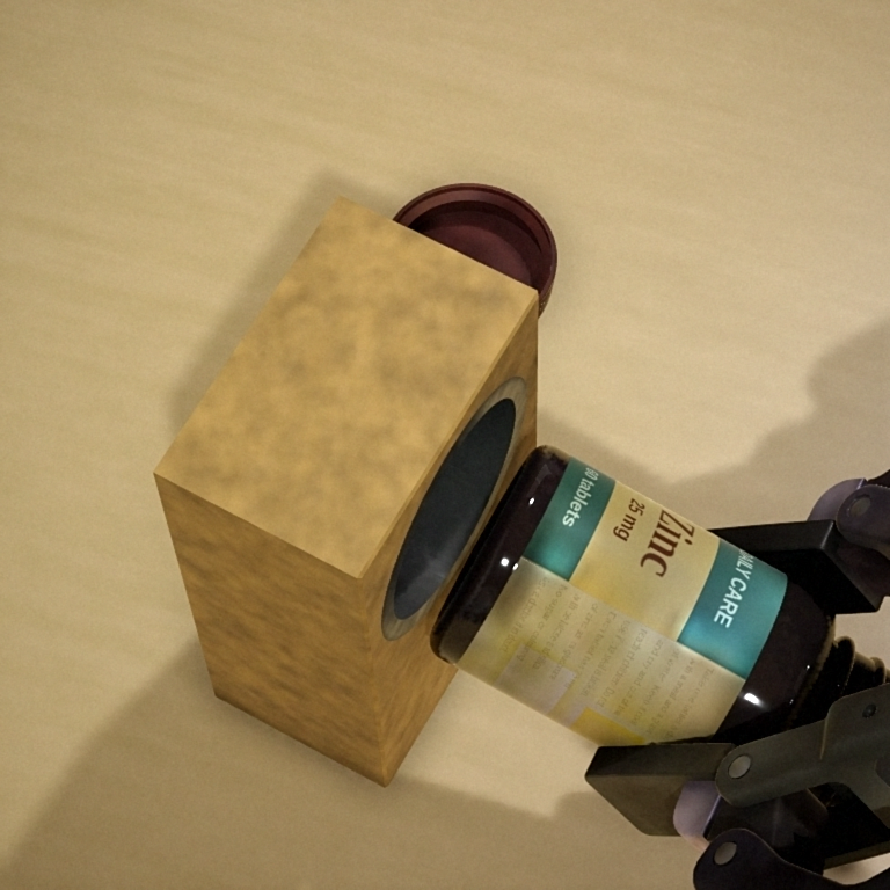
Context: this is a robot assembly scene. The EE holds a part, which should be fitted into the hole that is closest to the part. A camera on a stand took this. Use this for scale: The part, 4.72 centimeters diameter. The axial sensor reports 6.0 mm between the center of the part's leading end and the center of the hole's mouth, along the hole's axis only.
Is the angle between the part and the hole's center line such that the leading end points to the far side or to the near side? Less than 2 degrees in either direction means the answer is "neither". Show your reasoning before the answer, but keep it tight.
If it were straight, the part would be seen about 78° from end-on
It's seen about 92° from end-on
Its back end leans 92 - 78 = 14° to the far side, so its leading end points to the near side
Answer: Near side
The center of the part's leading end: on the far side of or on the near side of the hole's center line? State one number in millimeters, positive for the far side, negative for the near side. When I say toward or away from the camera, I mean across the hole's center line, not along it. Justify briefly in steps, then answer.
Leading end at [480, 542], hole at [455, 509]
Gap along the axis ≈ 6.0 mm
Pushed straight in, it lands at [453, 529]
Its miss has a component of 7.1 px to the far side
Scale that way ≈ 1.12 px/mm
Offset = 7.1 / 1.12 = 6.3 mm
Answer: 6.3
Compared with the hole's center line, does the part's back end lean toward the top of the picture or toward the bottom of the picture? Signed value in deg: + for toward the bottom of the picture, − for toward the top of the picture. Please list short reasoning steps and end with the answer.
Leading end at [480, 542]
50 mm back along its center line: [704, 666]
If it were straight, that would be at [708, 659]
The difference has a component of 8.7 px toward the bottom of the picture
At about 5.17 px/mm, that's 8.7 / 5.17 = 1.7 mm
Its back end leans asin(1.7 / 50) = 2° that way, so its leading end points toward the top of the picture
Answer: 2
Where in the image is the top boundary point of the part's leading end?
[536, 441]
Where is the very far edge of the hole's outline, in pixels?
[478, 521]
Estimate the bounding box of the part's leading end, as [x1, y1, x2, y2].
[424, 441, 537, 644]
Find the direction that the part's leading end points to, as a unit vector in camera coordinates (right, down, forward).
[-0.87, -0.48, -0.01]
